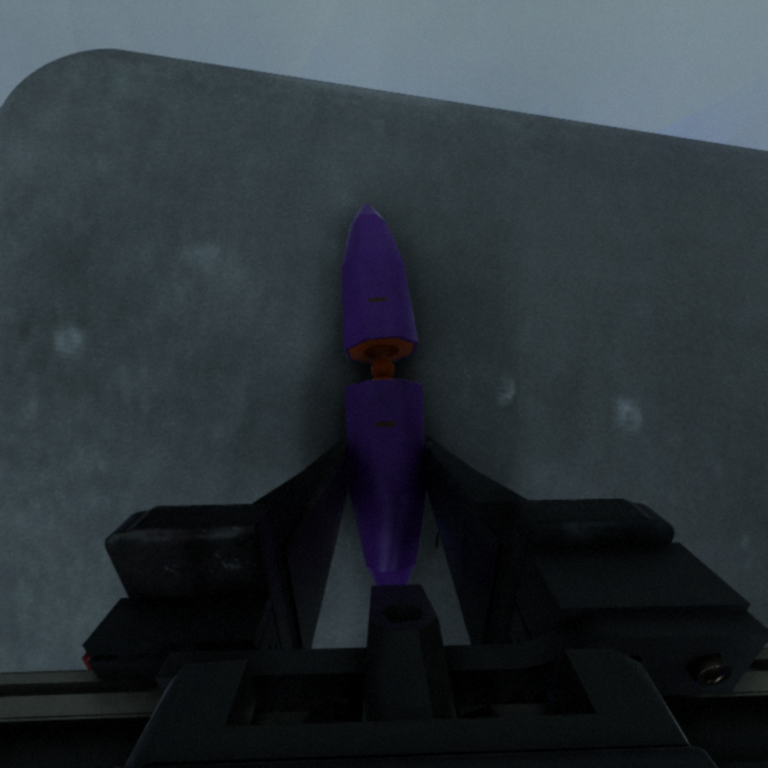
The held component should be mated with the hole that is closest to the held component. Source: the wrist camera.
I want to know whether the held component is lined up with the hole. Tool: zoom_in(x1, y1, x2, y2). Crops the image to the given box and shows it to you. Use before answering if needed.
zoom_in(320, 340, 430, 450)
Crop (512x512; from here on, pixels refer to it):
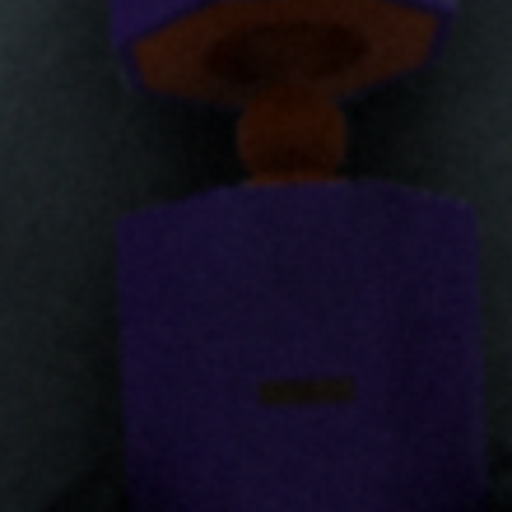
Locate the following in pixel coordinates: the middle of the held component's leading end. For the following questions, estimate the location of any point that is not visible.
(289, 85)
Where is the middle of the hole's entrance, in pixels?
(285, 53)
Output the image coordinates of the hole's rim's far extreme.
(288, 79)
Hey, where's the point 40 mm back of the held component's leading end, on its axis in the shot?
(306, 485)
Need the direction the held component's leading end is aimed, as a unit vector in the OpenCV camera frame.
[-0.04, -0.97, 0.25]
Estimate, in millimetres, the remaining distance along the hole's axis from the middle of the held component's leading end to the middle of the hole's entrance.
3 mm
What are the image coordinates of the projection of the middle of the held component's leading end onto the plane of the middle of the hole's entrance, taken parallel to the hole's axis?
(286, 54)
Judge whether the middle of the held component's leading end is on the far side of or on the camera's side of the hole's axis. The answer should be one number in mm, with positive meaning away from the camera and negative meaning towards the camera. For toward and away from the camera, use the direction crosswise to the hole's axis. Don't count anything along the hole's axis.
0
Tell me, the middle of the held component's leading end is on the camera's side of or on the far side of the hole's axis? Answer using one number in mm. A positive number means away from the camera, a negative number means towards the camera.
0
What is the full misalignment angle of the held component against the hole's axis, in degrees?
3°
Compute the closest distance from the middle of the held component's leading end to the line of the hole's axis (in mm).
0 mm
